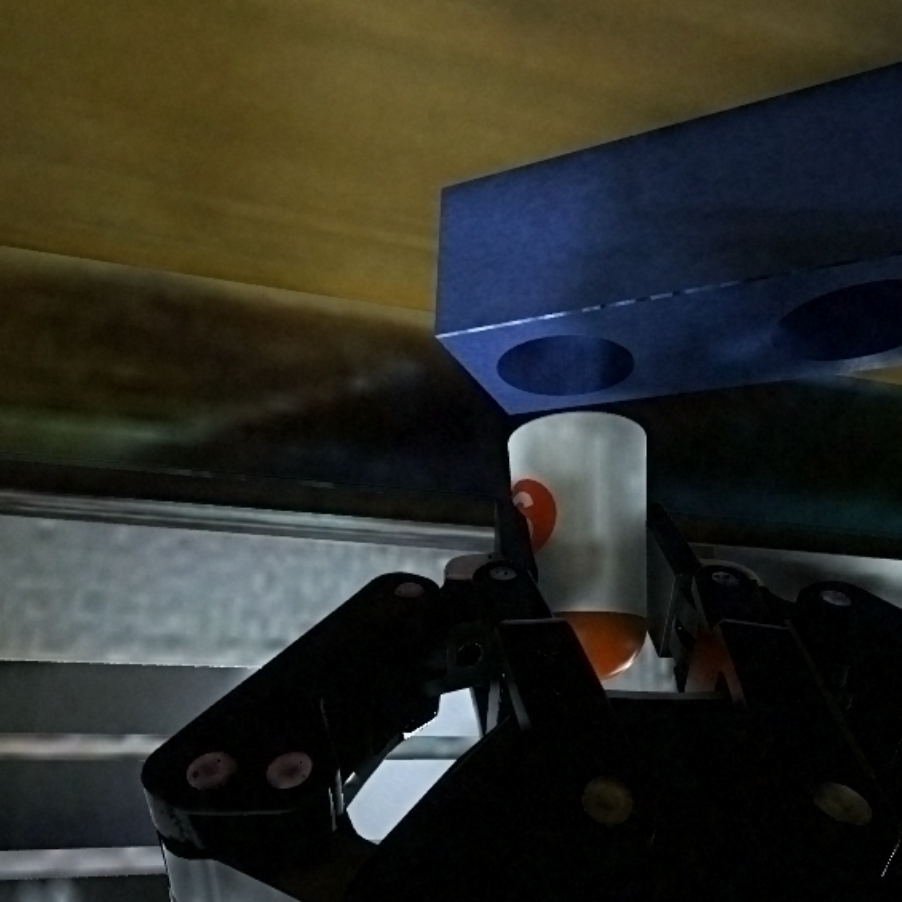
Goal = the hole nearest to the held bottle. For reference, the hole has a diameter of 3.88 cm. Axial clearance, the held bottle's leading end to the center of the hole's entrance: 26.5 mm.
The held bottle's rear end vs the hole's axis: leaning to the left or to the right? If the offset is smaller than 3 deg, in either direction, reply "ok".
ok

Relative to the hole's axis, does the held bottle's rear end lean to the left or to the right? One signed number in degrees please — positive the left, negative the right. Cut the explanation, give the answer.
-1

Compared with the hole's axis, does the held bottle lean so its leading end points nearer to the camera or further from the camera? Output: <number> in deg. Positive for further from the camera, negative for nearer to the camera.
4

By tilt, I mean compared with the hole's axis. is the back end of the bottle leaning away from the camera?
no

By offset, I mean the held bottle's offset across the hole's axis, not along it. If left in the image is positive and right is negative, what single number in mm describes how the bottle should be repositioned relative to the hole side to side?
+2.9 mm

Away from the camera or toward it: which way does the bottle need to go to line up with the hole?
away

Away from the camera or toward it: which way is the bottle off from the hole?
toward

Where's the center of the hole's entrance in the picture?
[564, 368]

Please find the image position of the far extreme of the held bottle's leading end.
[575, 465]

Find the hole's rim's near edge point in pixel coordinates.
[563, 335]

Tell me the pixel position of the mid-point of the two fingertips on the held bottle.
[572, 535]

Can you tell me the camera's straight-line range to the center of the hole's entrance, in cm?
19.6 cm

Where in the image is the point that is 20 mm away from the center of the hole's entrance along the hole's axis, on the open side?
[564, 434]

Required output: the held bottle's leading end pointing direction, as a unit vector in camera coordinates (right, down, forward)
[0.02, -0.95, 0.31]

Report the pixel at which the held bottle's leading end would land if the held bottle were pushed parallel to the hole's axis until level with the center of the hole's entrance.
[575, 345]

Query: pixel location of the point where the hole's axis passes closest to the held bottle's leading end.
[565, 457]

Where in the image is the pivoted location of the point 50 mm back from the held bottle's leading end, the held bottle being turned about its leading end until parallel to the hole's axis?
[577, 639]
